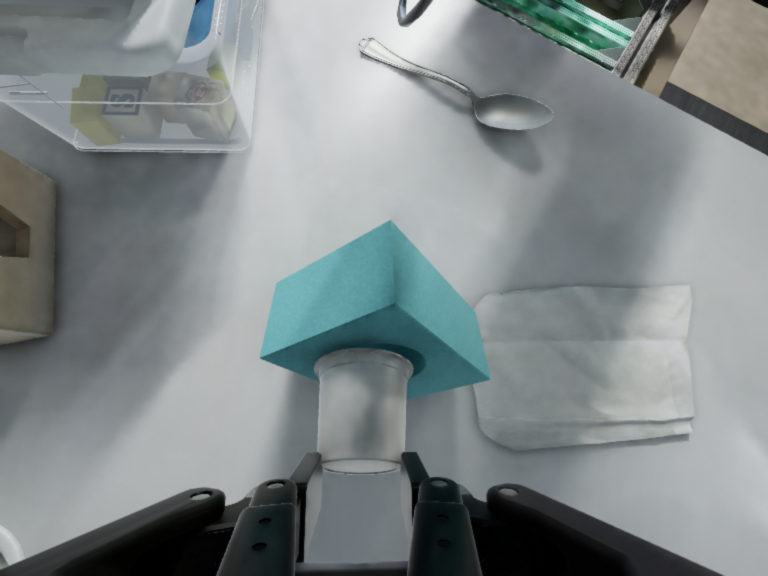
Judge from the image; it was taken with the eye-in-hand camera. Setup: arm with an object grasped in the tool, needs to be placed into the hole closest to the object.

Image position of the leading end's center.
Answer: [364, 370]
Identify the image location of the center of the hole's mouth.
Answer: [375, 366]
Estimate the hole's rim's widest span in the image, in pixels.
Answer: 102
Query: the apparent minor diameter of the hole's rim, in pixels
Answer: 41
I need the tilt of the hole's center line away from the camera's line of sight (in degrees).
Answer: 67
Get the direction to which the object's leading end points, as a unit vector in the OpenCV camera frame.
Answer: [-0.01, -0.78, 0.62]
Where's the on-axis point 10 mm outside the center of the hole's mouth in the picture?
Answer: [375, 384]
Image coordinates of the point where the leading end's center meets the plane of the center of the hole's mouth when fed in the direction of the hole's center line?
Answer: [364, 363]
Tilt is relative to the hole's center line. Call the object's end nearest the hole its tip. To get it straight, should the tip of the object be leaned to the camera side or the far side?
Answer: Lean it 2° to the camera side.
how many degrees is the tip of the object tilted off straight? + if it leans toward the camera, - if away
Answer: -2°
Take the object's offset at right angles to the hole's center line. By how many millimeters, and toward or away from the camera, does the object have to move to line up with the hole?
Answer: 3.8 mm away from the camera.
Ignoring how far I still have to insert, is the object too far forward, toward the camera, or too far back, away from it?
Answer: It's too far forward.
